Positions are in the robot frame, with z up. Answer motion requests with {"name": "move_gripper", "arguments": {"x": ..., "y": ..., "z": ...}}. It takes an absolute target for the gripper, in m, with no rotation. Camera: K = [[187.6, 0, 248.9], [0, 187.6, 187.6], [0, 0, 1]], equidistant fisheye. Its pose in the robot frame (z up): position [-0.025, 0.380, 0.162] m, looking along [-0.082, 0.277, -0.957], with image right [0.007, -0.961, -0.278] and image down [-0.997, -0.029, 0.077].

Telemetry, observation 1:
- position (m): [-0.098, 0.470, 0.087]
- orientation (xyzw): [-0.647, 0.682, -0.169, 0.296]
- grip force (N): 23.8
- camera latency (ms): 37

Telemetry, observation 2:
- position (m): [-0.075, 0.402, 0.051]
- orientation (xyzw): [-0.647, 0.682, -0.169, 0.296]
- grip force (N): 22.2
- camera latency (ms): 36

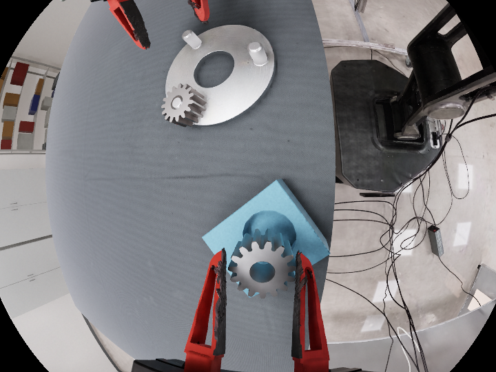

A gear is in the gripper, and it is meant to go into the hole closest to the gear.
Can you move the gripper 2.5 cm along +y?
{"name": "move_gripper", "arguments": {"x": -0.075, "y": 0.427, "z": 0.051}}

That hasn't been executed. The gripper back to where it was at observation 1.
{"name": "move_gripper", "arguments": {"x": -0.098, "y": 0.470, "z": 0.087}}

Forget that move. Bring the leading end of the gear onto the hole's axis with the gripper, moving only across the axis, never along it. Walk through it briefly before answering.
Now at [-0.075, 0.402, 0.051]
Move by [0.008, 0.000, 0.000]
x: -0.075 + 0.008 = -0.067
y: 0.402 + 0.000 = 0.402
z: 0.051 + 0.000 = 0.051
=> {"name": "move_gripper", "arguments": {"x": -0.067, "y": 0.402, "z": 0.051}}
